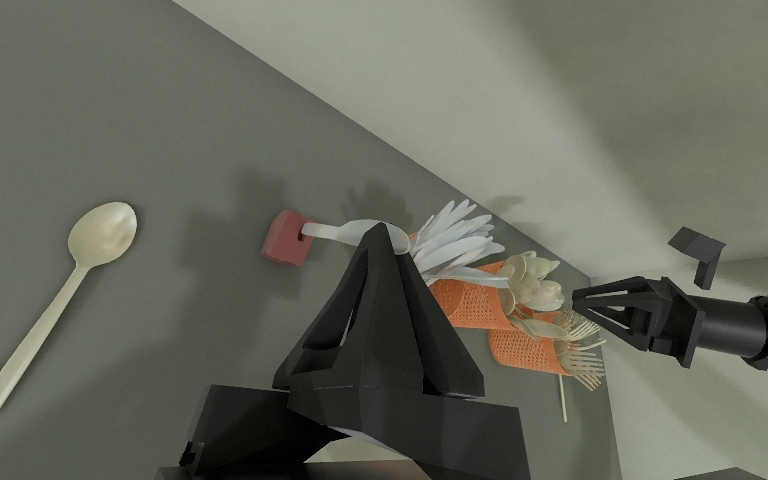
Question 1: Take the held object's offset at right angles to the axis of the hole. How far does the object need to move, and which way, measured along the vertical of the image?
4 mm toward the bottom
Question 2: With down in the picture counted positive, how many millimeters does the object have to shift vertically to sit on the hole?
4 mm
